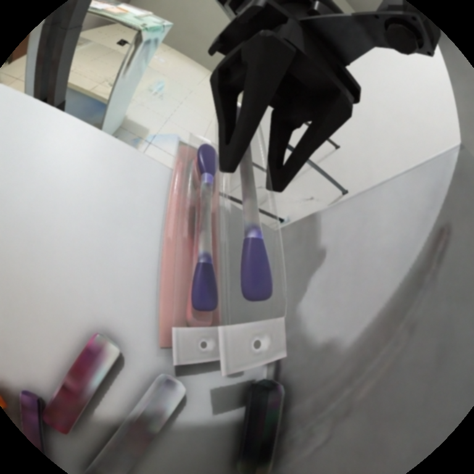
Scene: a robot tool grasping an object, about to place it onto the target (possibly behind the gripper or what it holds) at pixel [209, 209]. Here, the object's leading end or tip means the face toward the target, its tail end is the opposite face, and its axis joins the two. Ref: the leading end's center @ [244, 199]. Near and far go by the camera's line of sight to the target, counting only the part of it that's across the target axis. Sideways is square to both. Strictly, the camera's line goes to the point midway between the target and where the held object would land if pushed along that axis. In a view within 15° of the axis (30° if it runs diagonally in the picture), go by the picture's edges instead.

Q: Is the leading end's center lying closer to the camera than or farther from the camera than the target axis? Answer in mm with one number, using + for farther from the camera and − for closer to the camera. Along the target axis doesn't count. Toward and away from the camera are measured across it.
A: -6.2

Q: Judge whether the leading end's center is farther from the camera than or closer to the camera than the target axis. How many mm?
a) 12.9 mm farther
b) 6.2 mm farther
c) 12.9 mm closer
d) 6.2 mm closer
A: d

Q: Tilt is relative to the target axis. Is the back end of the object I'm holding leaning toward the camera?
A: Yes.

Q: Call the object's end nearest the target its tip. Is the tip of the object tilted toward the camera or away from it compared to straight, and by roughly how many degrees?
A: Away from the camera, 5°

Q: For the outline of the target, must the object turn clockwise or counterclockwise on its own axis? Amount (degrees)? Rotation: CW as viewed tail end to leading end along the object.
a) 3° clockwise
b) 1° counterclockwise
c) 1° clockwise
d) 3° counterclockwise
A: a

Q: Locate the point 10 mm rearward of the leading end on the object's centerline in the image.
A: [254, 192]

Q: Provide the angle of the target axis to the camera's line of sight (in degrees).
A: 43

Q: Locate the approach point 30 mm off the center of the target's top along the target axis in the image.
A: [234, 190]

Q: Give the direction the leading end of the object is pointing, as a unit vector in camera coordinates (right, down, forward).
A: [-0.57, 0.30, 0.77]

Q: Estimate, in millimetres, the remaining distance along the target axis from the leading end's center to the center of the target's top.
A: 36.9 mm

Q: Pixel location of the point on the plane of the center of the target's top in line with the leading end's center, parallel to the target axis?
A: [211, 222]

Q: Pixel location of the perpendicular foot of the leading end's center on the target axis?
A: [241, 184]
